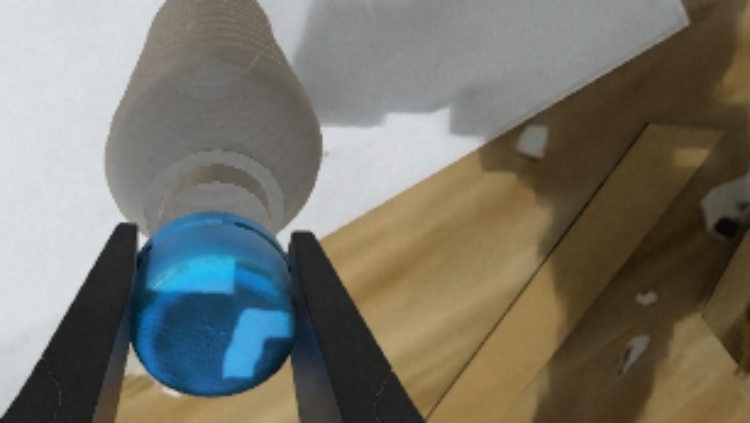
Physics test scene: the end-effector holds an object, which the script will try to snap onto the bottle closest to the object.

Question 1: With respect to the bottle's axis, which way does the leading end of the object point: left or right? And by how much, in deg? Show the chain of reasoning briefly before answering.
Leading end at (211, 282)
10 mm back along its center line: (214, 312)
If it were straight, that would be at (214, 311)
The difference has a component of 0.1 px left
At about 5.33 px/mm, that's 0.1 / 5.33 = 0.0 mm
Its tail end leans asin(0.0 / 10) = 0° that way
Answer: 0°
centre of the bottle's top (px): (214, 233)
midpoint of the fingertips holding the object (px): (203, 241)
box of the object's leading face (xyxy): [131, 211, 291, 347]
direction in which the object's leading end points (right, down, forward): [-0.04, -0.36, 0.93]
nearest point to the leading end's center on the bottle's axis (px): (220, 292)
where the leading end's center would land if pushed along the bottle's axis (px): (206, 224)
